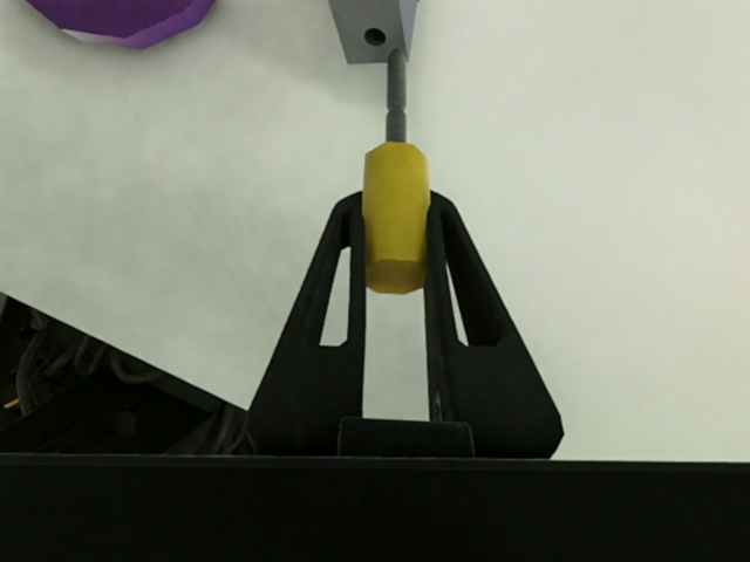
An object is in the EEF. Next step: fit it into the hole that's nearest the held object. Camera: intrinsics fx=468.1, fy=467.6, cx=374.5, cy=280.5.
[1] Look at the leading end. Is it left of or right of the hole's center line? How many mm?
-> right, 8 mm
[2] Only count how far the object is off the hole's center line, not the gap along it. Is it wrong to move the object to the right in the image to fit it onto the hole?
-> Yes
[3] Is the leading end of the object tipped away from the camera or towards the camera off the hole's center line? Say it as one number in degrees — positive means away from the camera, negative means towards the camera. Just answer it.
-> +10.5
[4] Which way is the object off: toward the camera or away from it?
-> Away from the camera, 2 mm.
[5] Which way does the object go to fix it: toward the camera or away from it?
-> Toward the camera, 2 mm.
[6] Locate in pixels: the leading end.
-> (396, 52)
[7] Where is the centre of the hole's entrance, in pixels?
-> (374, 37)
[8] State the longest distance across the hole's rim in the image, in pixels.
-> 22 px
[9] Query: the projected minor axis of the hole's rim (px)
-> 17 px
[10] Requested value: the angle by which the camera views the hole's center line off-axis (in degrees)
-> 44.2 deg
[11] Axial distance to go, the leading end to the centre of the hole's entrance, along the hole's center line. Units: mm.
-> 3 mm
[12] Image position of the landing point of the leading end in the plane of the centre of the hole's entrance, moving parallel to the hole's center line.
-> (397, 45)
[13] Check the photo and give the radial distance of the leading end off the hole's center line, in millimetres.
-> 8 mm
